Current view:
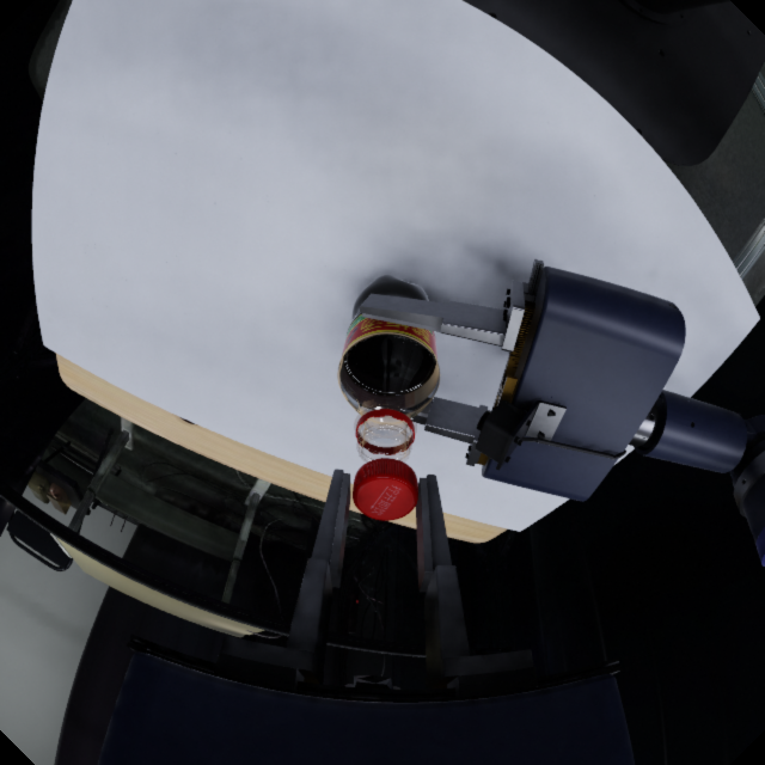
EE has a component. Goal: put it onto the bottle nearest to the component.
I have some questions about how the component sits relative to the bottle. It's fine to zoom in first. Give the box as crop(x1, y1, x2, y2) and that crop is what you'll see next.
crop(340, 390, 460, 510)
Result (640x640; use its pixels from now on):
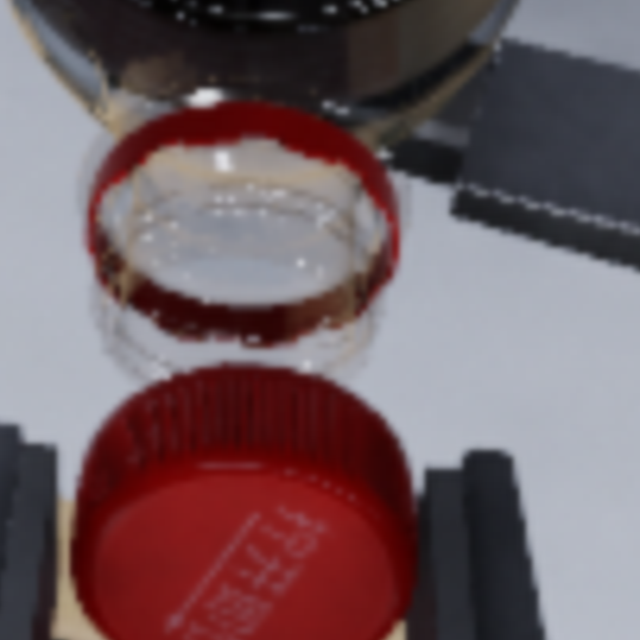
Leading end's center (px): [246, 491]
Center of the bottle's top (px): [236, 338]
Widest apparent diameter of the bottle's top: 275 px
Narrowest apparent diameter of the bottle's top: 172 px
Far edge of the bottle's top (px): [231, 420]
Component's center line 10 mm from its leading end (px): [243, 567]
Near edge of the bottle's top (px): [240, 246]
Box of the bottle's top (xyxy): [98, 247, 372, 419]
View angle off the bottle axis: 51°
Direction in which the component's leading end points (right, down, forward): [0.03, -0.42, 0.91]
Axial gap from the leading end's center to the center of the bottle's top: 13.1 mm
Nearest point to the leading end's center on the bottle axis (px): [228, 453]
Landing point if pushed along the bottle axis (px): [252, 377]
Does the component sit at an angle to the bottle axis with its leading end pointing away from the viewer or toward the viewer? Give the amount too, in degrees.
Away, 15°
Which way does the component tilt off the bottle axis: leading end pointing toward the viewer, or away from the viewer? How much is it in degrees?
Away, 15°
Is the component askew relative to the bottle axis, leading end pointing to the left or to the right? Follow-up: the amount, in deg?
Left, 1°
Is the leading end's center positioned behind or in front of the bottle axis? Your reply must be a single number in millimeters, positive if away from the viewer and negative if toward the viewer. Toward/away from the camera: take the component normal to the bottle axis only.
5.7
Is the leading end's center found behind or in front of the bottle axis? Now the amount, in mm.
Behind, 5.7 mm
